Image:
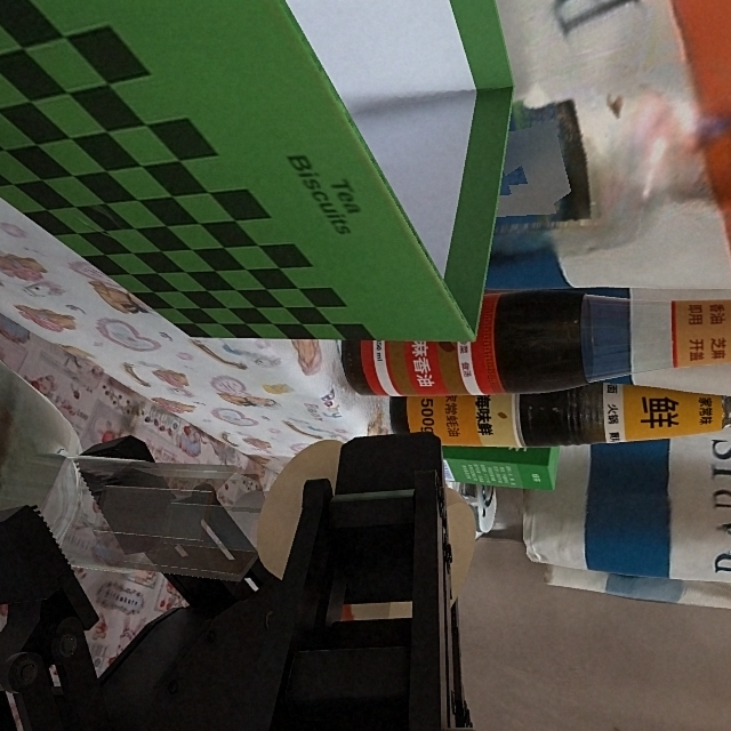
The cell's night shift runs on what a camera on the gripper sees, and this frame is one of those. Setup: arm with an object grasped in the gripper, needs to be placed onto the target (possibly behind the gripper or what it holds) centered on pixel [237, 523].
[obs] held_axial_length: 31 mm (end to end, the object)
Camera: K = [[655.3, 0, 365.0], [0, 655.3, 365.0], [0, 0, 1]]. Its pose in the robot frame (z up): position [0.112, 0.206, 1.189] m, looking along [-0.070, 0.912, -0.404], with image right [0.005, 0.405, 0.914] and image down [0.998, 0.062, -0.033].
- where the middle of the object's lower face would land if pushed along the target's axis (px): (249, 504)
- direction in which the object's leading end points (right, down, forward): [-0.77, -0.27, 0.58]
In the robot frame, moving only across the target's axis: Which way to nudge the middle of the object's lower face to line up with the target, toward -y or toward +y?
-y
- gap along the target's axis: 15 mm
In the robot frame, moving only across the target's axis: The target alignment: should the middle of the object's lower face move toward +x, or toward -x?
+x
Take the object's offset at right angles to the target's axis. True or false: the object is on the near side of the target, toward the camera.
False
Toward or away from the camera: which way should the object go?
Toward the camera
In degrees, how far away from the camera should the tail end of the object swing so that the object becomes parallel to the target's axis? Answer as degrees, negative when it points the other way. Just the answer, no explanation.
9
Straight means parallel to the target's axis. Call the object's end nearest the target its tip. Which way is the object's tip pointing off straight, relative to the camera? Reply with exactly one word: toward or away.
away
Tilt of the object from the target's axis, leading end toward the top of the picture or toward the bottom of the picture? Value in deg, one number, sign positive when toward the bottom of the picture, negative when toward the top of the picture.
-20
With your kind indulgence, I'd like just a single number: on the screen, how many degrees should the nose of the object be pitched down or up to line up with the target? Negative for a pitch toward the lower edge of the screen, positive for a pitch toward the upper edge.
-20°
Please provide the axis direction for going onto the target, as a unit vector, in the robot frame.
[0.00, 0.00, -1.00]
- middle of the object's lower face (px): (310, 507)
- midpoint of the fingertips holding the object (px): (405, 506)
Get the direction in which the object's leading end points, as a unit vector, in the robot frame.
[-0.31, 0.20, -0.93]
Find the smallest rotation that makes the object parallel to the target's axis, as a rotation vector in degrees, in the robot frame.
[-12, -18, 0]
